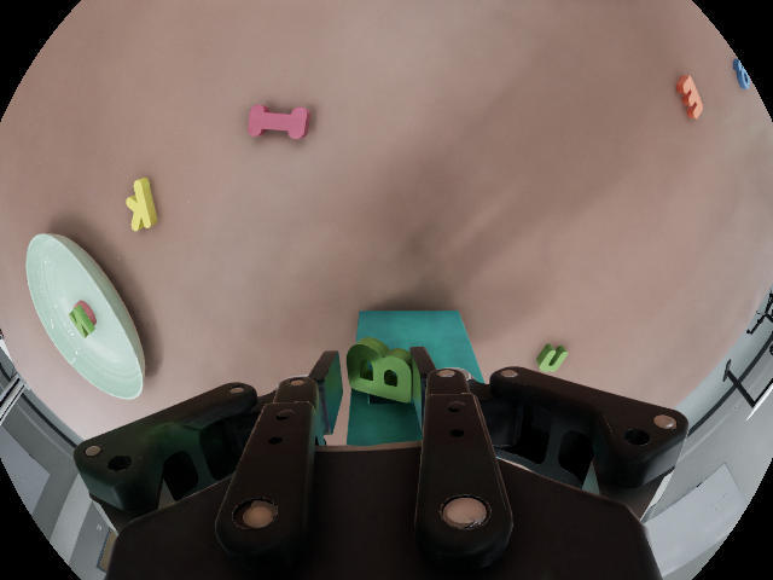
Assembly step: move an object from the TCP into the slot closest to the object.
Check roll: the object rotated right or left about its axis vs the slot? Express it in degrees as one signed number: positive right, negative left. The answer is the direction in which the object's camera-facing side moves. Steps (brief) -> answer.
Across its leading end, its midline runs from [354, 384] to [413, 399]
Matched to the slot, that would run from [350, 391] to [414, 390]
So it's rolled about 25° left
Answer: -25
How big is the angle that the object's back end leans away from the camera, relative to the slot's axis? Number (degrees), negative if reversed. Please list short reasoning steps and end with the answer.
Leading end at [382, 391]
20 mm back along its center line: [381, 353]
If it were straight, that would be at [382, 361]
The difference has a component of 8.4 px farther from the camera
At about 1.64 px/mm, that's 8.4 / 1.64 = 5.1 mm
Its back end leans asin(5.1 / 20) = 15° that way, so its leading end points closer to the camera
Answer: +15
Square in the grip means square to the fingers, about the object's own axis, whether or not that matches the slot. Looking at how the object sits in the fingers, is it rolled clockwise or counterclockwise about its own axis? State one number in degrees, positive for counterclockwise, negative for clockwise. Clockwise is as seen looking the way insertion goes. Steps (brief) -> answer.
Across its leading end, its midline runs from [354, 384] to [413, 399]
Square in the fingers, that would run from [350, 392] to [414, 390]
So it's rolled about 27° clockwise
Answer: -27
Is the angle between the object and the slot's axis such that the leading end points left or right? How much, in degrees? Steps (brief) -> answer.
Leading end at [382, 391]
20 mm back along its center line: [381, 353]
If it were straight, that would be at [382, 361]
The difference has a component of 1.7 px left
At about 2.38 px/mm, that's 1.7 / 2.38 = 0.7 mm
Its back end leans asin(0.7 / 20) = 2° that way, so its leading end points right
Answer: Right, 2°
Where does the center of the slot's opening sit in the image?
[402, 396]
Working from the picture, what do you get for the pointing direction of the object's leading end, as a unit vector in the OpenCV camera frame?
[0.01, 0.96, 0.27]
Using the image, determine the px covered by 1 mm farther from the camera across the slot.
1.6
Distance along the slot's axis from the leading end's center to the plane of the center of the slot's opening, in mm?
3.7 mm
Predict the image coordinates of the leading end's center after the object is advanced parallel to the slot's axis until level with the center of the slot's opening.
[382, 396]
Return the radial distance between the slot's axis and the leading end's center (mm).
9.4 mm
